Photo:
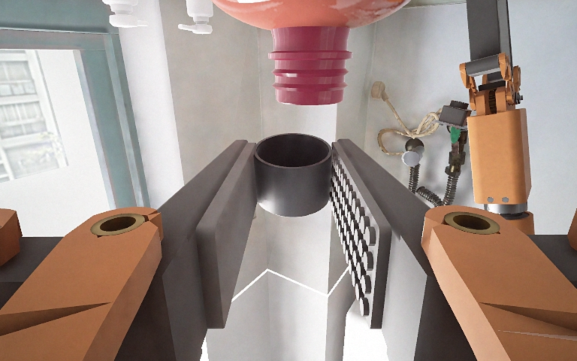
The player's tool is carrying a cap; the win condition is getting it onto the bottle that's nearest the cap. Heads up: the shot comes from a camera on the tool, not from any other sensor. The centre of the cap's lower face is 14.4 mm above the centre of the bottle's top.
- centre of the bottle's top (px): [309, 100]
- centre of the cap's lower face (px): [292, 148]
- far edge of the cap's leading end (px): [293, 132]
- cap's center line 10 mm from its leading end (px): [292, 175]
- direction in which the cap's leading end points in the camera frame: [0.00, -0.85, -0.53]
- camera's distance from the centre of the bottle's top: 10.7 cm
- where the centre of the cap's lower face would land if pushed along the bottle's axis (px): [292, 103]
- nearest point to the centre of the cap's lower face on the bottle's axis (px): [308, 143]
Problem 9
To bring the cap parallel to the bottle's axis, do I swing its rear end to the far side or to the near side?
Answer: near side
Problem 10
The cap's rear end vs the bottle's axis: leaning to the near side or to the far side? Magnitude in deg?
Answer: 11° to the far side
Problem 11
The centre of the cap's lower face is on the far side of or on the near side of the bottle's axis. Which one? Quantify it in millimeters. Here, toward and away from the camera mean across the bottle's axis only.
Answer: Hard to tell from this view: probably between 9.0 mm to the near side and 1.0 mm to the far side. I'd look again from closer, or from another side.
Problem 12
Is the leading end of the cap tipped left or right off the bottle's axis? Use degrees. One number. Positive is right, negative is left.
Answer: 1
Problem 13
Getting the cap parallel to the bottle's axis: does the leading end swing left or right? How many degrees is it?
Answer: 1° left
